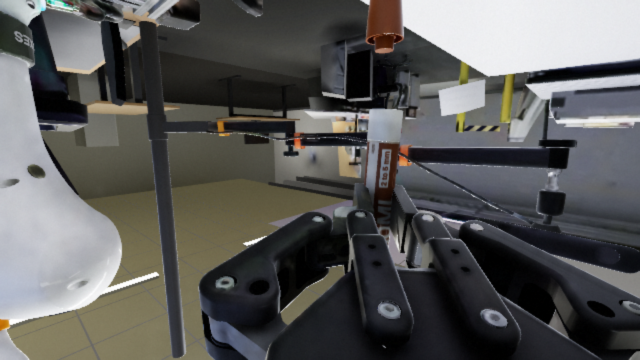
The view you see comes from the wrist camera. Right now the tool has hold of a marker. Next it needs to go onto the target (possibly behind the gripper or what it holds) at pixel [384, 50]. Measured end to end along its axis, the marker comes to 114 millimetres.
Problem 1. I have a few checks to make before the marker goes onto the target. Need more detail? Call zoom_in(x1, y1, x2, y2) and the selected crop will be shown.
zoom_in(280, 10, 470, 200)
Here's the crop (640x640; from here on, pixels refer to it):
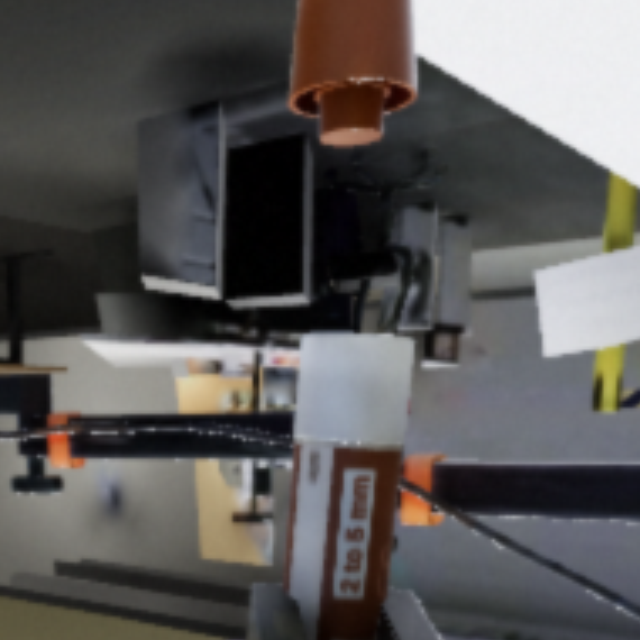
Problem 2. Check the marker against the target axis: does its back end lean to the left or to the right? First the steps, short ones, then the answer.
Leading end at [357, 336]
30 mm back along its center line: [340, 521]
If it were straight, that would be at [352, 522]
The difference has a component of 12.0 px to the left
At about 6.16 px/mm, that's 12.0 / 6.16 = 1.9 mm
Its back end leans asin(1.9 / 30) = 4° that way, so its leading end points to the right
Answer: Left
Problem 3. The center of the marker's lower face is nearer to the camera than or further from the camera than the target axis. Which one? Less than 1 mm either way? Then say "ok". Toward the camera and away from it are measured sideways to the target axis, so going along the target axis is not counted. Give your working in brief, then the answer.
Leading end at [357, 336], target at [350, 137]
Gap along the axis ≈ 28.5 mm
Pushed straight on, it lands at [363, 149]
Its miss has a component of 13.2 px further from the camera
Scale that way ≈ 1.76 px/mm
Offset = 13.2 / 1.76 = 7.5 mm
Answer: Further
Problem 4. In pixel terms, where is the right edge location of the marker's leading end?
[415, 339]
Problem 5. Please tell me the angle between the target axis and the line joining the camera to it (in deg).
75
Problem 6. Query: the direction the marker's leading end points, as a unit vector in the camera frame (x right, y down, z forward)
[0.05, -0.98, -0.19]
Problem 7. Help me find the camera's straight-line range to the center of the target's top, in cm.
16.3 cm
